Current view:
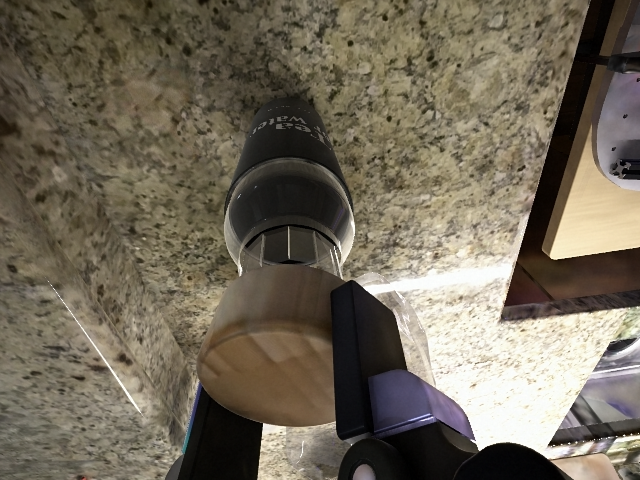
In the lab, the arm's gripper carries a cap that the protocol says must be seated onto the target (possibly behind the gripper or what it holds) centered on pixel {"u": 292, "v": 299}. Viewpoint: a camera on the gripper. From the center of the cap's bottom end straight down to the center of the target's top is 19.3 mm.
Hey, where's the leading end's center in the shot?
(294, 320)
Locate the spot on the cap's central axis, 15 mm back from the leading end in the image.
(288, 360)
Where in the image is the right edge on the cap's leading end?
(369, 325)
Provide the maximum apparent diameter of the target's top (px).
109 px
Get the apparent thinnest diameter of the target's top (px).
79 px
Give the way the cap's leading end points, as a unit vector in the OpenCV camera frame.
[0.06, -0.58, 0.81]
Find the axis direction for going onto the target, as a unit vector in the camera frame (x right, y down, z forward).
[-0.09, -0.55, 0.83]
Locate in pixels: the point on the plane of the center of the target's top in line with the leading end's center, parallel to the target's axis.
(293, 282)
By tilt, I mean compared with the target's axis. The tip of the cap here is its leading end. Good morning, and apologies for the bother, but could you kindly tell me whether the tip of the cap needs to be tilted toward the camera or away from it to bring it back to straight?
Away
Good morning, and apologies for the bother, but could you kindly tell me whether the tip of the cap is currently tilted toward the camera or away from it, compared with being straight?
Toward
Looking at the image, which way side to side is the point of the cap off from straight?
Right
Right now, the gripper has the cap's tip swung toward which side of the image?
Right
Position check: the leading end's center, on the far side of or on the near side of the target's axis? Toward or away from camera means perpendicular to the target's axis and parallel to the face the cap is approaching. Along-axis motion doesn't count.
near side
